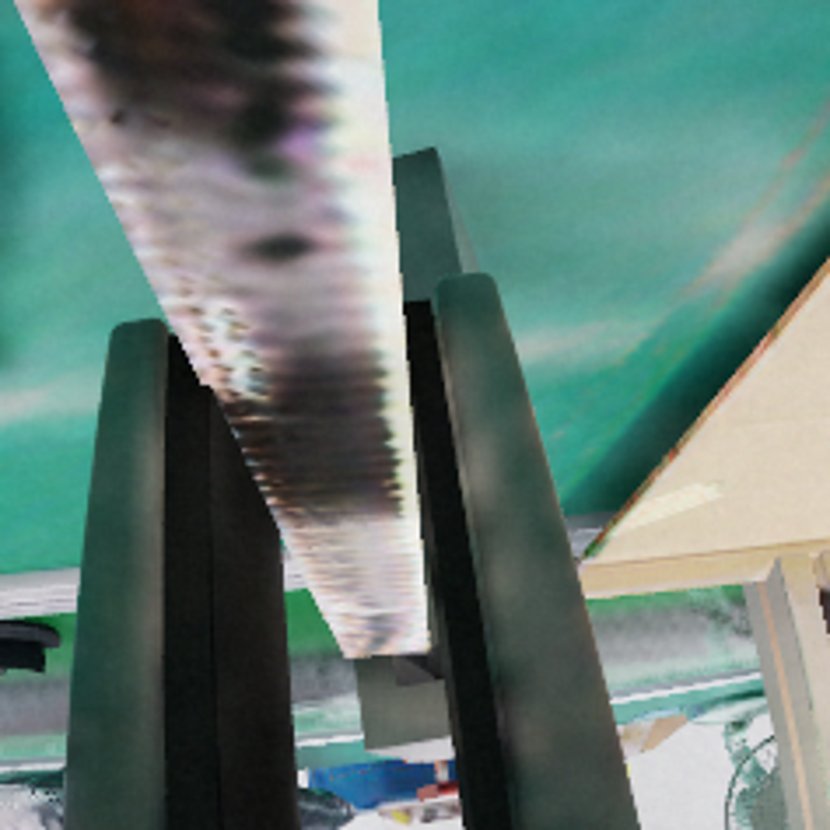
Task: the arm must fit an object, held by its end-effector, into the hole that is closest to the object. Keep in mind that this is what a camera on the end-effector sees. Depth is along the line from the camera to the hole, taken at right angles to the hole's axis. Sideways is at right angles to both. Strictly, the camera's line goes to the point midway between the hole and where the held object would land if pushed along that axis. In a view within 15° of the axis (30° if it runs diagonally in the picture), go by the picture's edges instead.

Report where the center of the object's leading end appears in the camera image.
(386, 639)
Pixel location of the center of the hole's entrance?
(437, 662)
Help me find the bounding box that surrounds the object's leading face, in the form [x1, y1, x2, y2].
[346, 620, 428, 659]
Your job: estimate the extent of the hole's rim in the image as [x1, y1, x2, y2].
[391, 635, 485, 688]
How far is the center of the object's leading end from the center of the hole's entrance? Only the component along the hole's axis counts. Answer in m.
Unclear from nearly end-on: about 0.000 to 0.007 m. A look from the side would help.
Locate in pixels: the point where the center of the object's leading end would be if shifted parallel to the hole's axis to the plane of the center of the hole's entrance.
(391, 643)
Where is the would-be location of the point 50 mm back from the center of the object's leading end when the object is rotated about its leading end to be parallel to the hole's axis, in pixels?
(246, 555)
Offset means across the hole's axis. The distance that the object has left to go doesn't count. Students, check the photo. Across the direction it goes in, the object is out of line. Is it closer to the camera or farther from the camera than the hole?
Farther
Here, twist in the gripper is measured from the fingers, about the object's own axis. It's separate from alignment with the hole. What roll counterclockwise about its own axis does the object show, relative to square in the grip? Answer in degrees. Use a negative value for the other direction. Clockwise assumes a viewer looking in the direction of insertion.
0
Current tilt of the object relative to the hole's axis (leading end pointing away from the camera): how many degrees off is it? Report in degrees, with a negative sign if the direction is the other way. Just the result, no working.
8
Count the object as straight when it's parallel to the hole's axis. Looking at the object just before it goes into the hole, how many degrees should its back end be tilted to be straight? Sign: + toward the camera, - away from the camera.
-8°
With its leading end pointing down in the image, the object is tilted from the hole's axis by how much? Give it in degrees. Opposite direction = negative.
10
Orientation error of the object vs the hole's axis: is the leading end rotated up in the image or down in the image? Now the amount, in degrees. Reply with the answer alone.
down, 10 degrees
